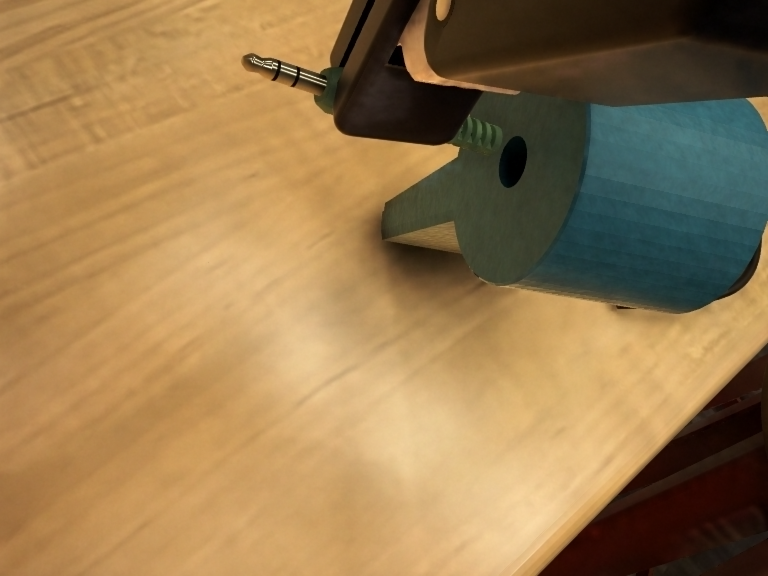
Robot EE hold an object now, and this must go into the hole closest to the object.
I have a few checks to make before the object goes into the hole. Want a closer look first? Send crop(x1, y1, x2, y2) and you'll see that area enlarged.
crop(430, 80, 560, 210)
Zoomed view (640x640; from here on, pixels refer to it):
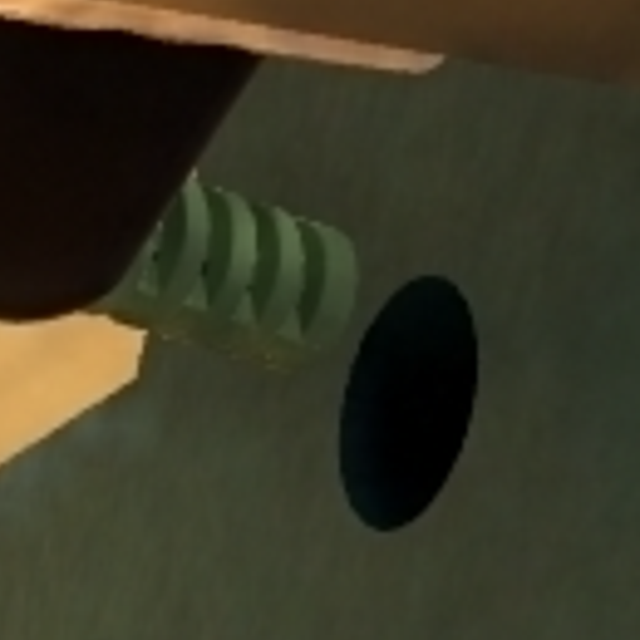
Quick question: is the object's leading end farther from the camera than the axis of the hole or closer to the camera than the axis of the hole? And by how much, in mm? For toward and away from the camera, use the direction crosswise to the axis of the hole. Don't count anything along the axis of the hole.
closer, 0.2 mm
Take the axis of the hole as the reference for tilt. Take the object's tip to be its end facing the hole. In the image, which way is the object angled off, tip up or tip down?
Tip down
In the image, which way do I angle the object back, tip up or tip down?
Tip up
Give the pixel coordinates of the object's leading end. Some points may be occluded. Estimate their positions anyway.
[312, 302]
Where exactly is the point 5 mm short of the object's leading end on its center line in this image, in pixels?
[206, 267]
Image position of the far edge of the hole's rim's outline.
[345, 388]
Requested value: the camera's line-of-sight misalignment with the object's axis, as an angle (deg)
56.3°
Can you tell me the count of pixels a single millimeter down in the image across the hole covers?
26.4
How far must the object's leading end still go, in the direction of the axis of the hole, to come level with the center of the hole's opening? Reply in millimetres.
5.1 mm
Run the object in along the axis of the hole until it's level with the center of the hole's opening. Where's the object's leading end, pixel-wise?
[427, 328]
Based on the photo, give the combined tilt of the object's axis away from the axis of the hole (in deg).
6.8°
